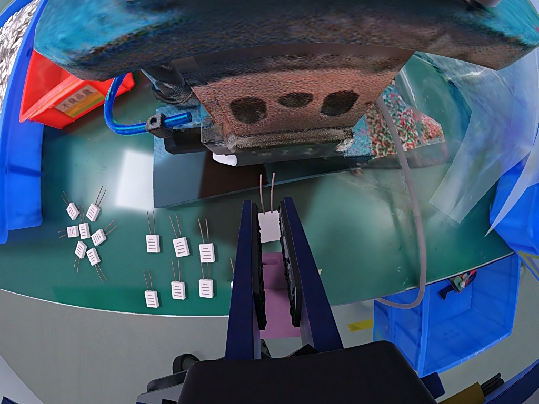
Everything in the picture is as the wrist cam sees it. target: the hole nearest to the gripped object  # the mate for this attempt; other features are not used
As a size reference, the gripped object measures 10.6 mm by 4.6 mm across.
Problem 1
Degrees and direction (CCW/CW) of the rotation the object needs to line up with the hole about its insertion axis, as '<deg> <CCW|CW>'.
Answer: 13 CW
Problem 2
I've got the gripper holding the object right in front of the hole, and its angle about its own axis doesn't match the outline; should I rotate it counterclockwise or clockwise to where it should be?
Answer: Rotate it 13° clockwise.
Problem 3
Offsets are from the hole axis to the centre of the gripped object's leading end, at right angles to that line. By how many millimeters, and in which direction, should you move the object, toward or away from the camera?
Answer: 4.7 mm away from the camera
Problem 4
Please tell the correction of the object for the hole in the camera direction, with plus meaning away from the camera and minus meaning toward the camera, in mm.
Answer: +4.7 mm
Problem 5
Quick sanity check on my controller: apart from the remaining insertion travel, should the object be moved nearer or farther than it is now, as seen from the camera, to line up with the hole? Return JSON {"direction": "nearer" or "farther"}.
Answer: {"direction": "farther"}
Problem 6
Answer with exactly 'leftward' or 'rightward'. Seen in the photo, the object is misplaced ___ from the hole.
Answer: rightward
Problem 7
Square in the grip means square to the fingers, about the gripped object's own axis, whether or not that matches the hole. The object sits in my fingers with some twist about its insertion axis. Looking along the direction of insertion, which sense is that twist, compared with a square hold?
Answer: Counterclockwise
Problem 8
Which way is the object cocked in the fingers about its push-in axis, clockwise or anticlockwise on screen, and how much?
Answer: anticlockwise, 10°
